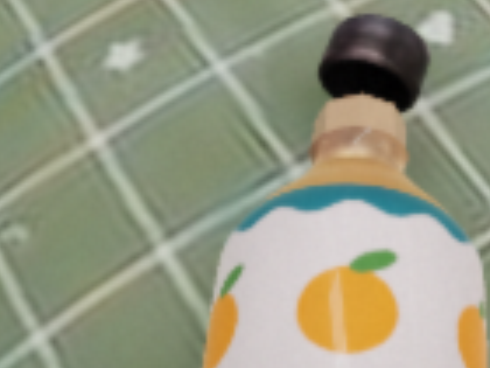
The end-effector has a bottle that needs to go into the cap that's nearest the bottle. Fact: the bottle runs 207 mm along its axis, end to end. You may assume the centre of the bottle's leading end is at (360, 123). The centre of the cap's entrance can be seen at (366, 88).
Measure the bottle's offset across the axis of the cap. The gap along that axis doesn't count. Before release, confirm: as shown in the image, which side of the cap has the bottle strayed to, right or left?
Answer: Right
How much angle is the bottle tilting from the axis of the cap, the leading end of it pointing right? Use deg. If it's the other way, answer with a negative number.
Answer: -12
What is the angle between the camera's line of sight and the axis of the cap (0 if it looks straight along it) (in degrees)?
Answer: 57°
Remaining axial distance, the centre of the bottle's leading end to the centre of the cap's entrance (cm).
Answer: 1.3 cm
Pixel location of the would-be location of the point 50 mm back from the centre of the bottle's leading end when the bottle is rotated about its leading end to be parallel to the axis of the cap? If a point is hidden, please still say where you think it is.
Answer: (303, 288)
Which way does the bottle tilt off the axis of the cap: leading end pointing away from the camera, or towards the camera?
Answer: Away
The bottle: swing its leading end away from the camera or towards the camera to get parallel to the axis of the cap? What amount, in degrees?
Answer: Towards, 11°
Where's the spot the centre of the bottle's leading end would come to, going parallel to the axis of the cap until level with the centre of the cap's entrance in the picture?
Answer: (373, 85)
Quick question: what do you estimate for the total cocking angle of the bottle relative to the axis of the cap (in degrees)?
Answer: 16°
